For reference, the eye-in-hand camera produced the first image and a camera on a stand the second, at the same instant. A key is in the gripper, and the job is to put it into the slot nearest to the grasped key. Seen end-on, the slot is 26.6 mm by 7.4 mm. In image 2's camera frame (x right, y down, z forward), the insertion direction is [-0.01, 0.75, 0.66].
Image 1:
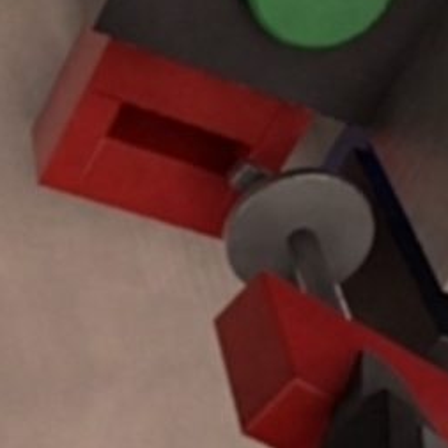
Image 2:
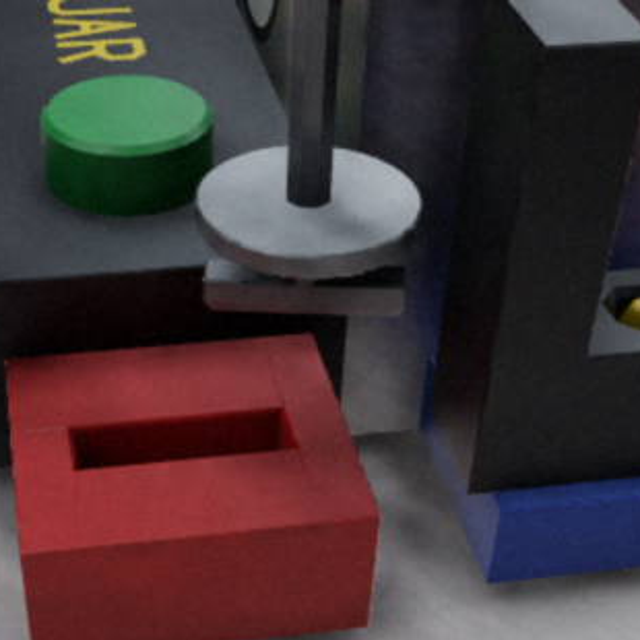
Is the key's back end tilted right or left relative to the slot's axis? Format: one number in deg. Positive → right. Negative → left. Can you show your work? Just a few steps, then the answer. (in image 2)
Leading end at (303, 307)
30 mm back along its center line: (314, 70)
If it were straight, that would be at (316, 70)
The difference has a component of 2.5 px left
At about 9.37 px/mm, that's 2.5 / 9.37 = 0.3 mm
Its back end leans asin(0.3 / 30) = 1° that way, so its leading end points right
=> -1
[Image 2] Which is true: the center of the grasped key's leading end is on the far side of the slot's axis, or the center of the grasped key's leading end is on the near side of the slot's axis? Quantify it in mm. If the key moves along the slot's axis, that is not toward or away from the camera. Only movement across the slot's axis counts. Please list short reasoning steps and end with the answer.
Image 2: leading end at (303, 307), slot at (182, 437)
Image 1: leading end at (283, 190), slot at (181, 142)
Let g be the gap along the axis, d the offset away from image 2's camera, and s the offset to the right in image 2
s ≈ 14.5 mm
In image 2 it looks 15.5 mm out along the axis: 0.78 g + 0.62 d - 0.03 s = 15.5
In image 1 it looks 13.1 mm out along the axis: 0.55 g - 0.54 d + 0.63 s = 13.1
Solving: g = 14.5 mm, d = 7.4 mm
=> Far side, 7.4 mm
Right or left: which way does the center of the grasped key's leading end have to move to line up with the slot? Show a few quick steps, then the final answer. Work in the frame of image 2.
Leading end at (303, 307), slot at (182, 437)
Gap along the axis ≈ 14.5 mm
Pushed straight in, it lands at (297, 403)
Its miss has a component of 115.0 px right
Scale that way ≈ 7.91 px/mm
Offset = 115.0 / 7.91 = 14.5 mm
=> Left
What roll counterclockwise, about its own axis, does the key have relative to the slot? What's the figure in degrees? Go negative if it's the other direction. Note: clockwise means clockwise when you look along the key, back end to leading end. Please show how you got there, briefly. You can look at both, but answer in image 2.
Across its leading end, its midline runs from (206, 304) to (400, 311)
Matched to the slot, that would run from (207, 316) to (397, 299)
So it's rolled about 13° clockwise
=> -13
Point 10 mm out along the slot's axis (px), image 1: (190, 172)
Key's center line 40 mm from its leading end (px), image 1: (335, 334)
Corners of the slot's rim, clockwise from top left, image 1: (123, 102), (254, 147), (236, 179), (105, 136)
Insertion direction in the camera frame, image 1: [-0.24, -0.57, 0.79]
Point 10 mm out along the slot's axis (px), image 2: (181, 372)
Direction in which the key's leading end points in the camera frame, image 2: [-0.01, 0.75, 0.66]
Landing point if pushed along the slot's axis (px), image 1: (267, 147)
